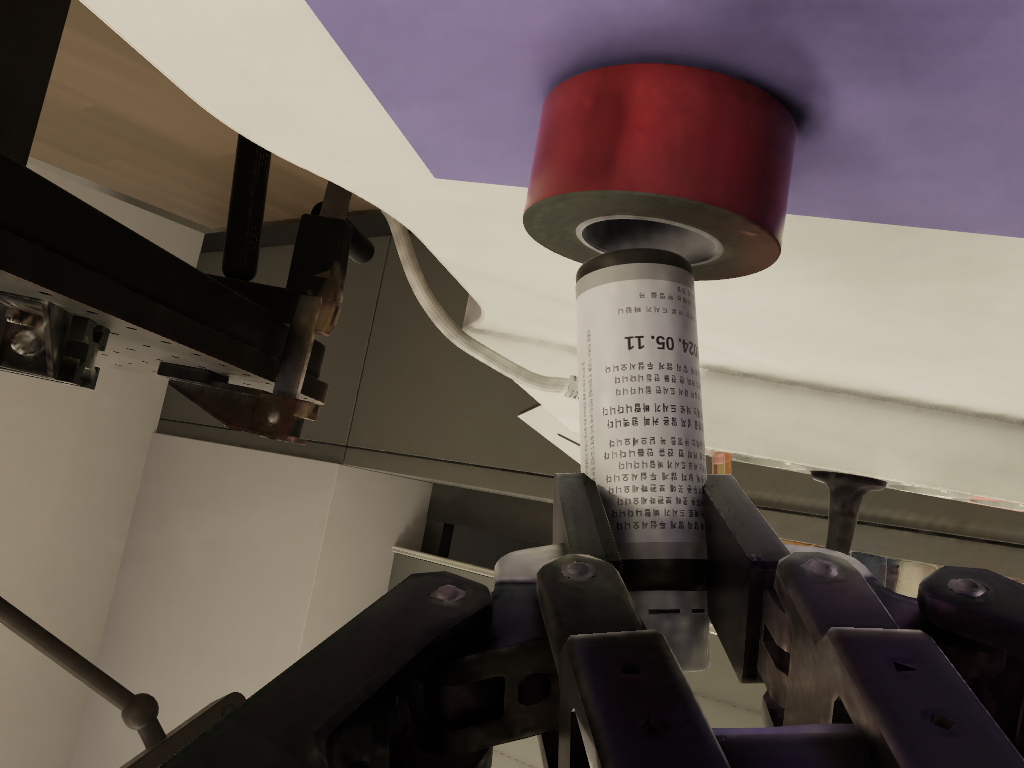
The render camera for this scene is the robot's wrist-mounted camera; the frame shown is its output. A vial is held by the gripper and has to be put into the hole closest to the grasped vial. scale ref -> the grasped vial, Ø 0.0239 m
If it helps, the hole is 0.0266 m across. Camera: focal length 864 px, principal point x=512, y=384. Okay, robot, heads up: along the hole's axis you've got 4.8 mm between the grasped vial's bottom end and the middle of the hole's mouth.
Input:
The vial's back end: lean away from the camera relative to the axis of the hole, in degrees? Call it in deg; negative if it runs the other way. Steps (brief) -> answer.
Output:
If it were straight, the vial would be seen about 74° from end-on
It's seen about 69° from end-on
Its back end leans 74 - 69 = 5° toward the camera, so its leading end points away from the camera
Answer: -5
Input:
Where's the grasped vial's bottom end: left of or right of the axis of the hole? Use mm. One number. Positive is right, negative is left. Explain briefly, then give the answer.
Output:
Leading end at x=633, y=267, hole at x=648, y=243
Gap along the axis ≈ 4.8 mm
Pushed straight in, it lands at x=637, y=245
Its miss has a component of 10.8 px left
Scale that way ≈ 4.95 px/mm
Offset = 10.8 / 4.95 = 2.2 mm
Answer: -2.2
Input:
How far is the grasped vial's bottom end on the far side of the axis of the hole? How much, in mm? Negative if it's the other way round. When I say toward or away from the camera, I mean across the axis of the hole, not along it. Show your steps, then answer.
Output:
Leading end at x=633, y=267, hole at x=648, y=243
Gap along the axis ≈ 4.8 mm
Pushed straight in, it lands at x=637, y=245
Its miss has a component of 3.8 px away from the camera
Scale that way ≈ 1.54 px/mm
Offset = 3.8 / 1.54 = 2.5 mm
Answer: 2.5
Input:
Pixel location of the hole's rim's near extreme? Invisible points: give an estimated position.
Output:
x=652, y=220
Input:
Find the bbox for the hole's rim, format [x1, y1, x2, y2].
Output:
[582, 219, 715, 264]
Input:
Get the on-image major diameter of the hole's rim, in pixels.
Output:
133 px
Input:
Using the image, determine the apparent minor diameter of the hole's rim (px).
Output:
42 px
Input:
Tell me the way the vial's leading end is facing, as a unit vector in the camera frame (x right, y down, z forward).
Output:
[-0.01, -0.97, 0.24]
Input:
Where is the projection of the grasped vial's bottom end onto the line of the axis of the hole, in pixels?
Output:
x=644, y=265
